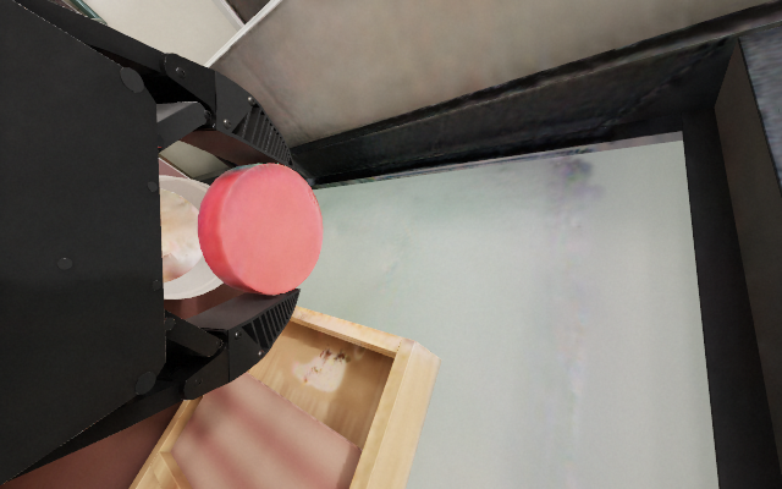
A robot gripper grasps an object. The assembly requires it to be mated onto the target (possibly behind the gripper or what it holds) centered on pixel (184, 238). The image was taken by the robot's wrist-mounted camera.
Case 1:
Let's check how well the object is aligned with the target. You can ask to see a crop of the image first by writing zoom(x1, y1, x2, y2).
zoom(0, 0, 400, 400)
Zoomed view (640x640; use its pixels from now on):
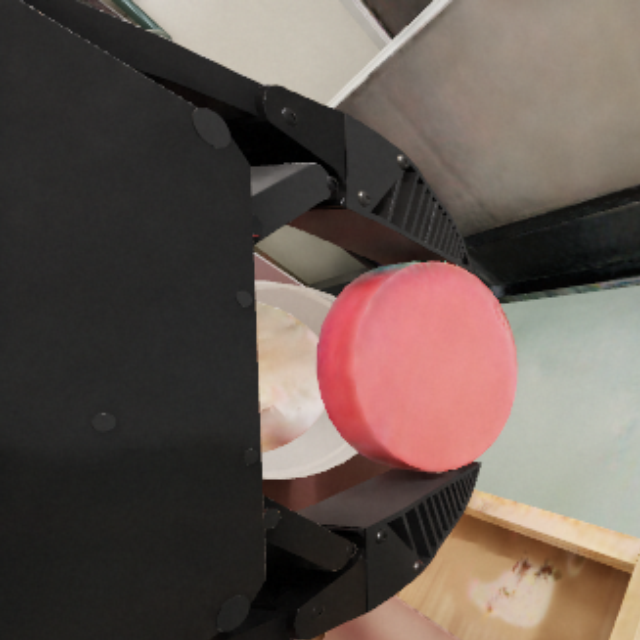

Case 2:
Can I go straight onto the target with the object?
No. Tilt the object's back end 14° toward the viewer, pivoting on its leading end. Shift the object 6.5 mm toward the bottom of the picture and 31.6 mm toward the viewer. Then push it straight on.

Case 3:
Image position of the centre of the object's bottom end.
(420, 367)

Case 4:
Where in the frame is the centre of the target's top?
(295, 382)

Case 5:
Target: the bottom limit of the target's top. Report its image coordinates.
(293, 479)

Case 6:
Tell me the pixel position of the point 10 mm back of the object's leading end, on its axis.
(441, 367)

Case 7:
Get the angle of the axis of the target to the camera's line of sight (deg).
16°

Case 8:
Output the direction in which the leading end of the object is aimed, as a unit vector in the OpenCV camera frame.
[-0.91, -0.02, 0.41]

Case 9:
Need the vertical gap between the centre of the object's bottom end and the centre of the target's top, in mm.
20.5 mm

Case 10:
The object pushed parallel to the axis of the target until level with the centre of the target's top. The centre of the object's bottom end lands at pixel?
(393, 367)
